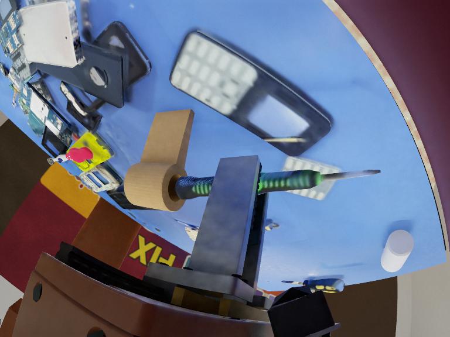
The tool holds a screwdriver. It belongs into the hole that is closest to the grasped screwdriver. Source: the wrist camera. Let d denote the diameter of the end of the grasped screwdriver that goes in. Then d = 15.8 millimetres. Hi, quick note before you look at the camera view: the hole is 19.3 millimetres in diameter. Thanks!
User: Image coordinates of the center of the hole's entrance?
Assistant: [176, 187]
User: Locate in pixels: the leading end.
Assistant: [179, 188]
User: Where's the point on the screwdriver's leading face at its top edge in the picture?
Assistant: [179, 178]
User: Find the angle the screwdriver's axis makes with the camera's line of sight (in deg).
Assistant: 57 degrees
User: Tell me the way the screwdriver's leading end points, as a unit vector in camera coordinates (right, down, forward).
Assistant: [-0.93, 0.09, 0.36]
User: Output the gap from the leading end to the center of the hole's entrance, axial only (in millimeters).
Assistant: 2.2 mm
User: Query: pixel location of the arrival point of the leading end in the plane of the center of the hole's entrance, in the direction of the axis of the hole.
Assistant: [176, 188]
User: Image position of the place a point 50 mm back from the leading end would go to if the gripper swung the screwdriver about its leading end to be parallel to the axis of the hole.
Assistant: [249, 194]
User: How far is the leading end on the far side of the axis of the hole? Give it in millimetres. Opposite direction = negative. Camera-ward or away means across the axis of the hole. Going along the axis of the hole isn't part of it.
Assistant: 0.5
